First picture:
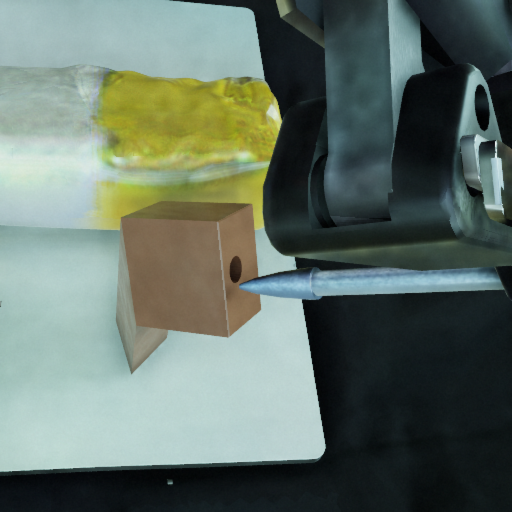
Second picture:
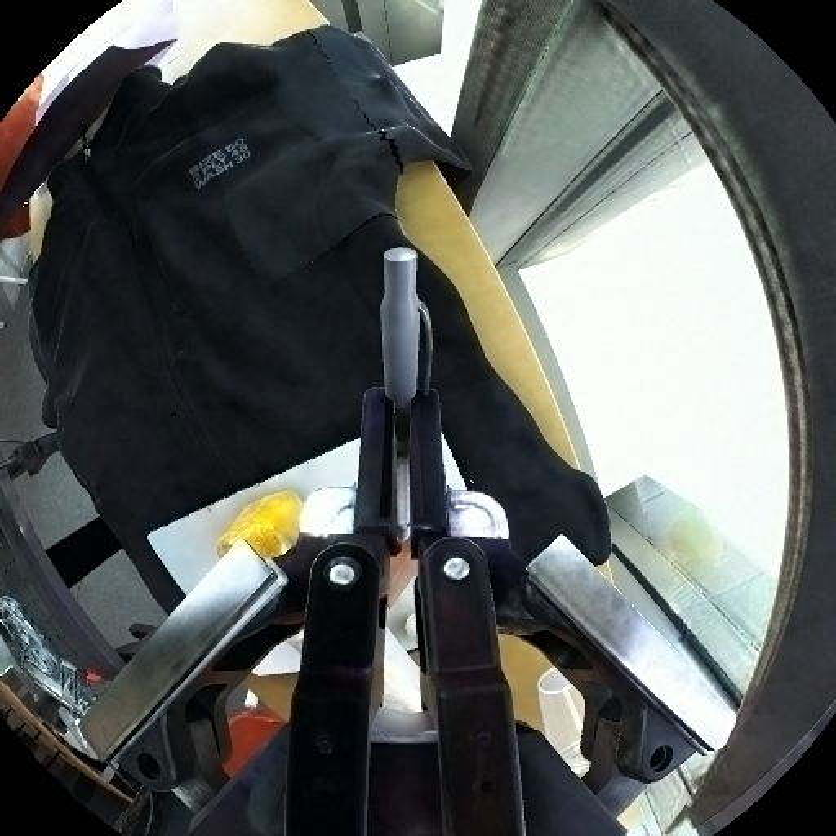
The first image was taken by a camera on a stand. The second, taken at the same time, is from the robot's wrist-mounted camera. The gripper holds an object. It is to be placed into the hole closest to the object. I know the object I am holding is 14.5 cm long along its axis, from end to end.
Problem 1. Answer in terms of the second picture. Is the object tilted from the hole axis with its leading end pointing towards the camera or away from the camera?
away
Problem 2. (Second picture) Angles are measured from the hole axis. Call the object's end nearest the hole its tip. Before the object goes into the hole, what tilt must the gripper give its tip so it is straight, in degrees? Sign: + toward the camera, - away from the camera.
+11°
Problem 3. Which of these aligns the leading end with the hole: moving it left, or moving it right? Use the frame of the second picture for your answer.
left
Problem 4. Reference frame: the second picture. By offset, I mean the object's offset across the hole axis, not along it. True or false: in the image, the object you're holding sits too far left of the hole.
False
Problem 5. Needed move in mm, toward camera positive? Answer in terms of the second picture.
3 mm
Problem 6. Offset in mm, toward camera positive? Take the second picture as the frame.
-3 mm
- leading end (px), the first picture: (240, 286)
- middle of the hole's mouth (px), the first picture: (235, 269)
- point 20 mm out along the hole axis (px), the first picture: (289, 273)
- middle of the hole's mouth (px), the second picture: (393, 547)
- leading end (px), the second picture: (403, 539)
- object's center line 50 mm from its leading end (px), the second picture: (402, 497)
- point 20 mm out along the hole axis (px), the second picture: (391, 526)
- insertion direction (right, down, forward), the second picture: [-0.02, 0.76, 0.65]
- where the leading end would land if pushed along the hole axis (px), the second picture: (403, 542)
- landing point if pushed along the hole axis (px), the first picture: (233, 285)
